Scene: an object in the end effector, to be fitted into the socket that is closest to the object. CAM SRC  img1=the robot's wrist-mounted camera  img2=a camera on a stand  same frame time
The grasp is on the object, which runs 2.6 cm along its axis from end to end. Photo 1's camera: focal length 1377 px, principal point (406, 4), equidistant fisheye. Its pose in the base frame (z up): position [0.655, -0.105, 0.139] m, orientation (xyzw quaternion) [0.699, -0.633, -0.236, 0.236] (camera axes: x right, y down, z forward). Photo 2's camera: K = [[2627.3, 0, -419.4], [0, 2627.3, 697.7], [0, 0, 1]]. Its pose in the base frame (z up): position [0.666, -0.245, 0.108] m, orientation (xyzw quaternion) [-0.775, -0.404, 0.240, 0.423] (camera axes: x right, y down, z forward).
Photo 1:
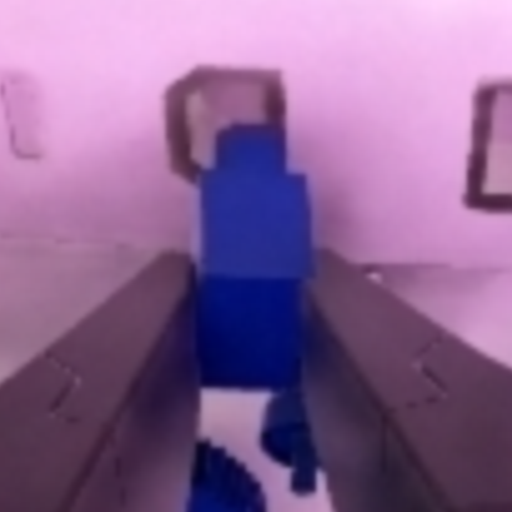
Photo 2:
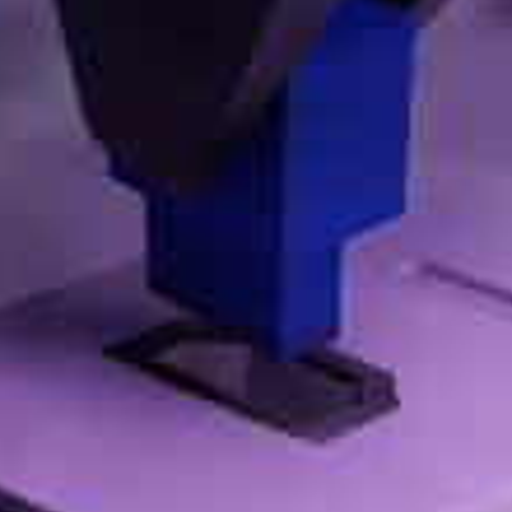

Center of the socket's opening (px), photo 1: (225, 134)
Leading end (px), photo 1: (242, 170)
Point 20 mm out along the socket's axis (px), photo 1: (204, 252)
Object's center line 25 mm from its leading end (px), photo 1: (249, 328)
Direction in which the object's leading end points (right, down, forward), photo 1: [-0.12, -0.62, 0.78]
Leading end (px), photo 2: (250, 309)
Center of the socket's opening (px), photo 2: (263, 371)
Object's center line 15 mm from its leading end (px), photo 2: (252, 139)
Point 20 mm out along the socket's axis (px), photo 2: (290, 138)
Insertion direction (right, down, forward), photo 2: [0.03, 0.85, 0.53]
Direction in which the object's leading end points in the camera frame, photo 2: [0.14, 0.79, 0.60]
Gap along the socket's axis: 6.4 mm
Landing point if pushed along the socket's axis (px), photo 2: (242, 381)
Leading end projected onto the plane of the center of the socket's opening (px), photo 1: (248, 134)
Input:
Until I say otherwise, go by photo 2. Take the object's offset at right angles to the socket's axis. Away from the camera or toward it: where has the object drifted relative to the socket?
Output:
Toward it
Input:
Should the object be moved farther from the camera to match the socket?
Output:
Yes
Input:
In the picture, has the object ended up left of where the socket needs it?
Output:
Yes
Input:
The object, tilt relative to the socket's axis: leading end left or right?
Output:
Right
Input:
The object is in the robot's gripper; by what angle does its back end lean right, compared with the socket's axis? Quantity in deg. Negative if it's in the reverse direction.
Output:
-5
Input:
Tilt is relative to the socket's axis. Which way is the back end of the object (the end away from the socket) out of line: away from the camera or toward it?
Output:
Toward it
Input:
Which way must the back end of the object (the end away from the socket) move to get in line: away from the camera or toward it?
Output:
Away from the camera
